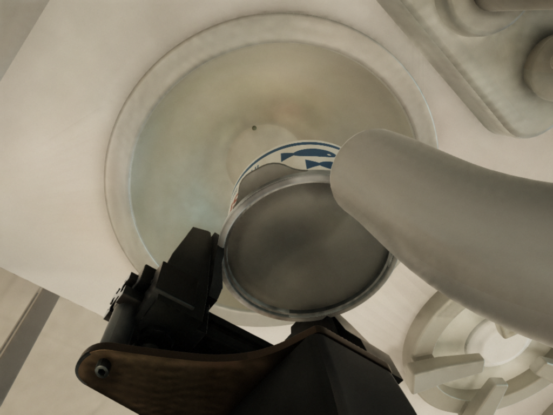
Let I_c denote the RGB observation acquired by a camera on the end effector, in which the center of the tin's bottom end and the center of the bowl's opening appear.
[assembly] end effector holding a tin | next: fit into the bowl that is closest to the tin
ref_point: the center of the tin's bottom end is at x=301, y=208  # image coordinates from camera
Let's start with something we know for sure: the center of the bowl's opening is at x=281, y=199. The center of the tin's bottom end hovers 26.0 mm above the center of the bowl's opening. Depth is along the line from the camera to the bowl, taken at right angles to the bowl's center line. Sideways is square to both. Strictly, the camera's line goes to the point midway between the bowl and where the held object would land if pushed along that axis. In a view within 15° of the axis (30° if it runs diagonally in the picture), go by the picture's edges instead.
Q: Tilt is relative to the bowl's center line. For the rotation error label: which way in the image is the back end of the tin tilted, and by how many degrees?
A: Left, 10°
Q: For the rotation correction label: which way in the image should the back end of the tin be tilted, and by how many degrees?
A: Right, 10°
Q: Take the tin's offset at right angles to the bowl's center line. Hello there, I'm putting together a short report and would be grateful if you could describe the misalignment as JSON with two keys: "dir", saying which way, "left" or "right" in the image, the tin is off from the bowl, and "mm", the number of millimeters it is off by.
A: {"dir": "right", "mm": 7}
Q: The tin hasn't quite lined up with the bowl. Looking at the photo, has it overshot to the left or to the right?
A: It has overshot to the right.
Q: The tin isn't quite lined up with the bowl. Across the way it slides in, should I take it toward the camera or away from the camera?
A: away
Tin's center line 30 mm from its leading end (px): x=307, y=253
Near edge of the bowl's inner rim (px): x=217, y=55
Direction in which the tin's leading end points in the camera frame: [-0.01, -0.53, 0.85]
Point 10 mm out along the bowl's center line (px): x=284, y=208
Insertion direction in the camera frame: [-0.15, -0.43, 0.89]
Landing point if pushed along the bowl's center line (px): x=290, y=184
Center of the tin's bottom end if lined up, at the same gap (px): x=291, y=224
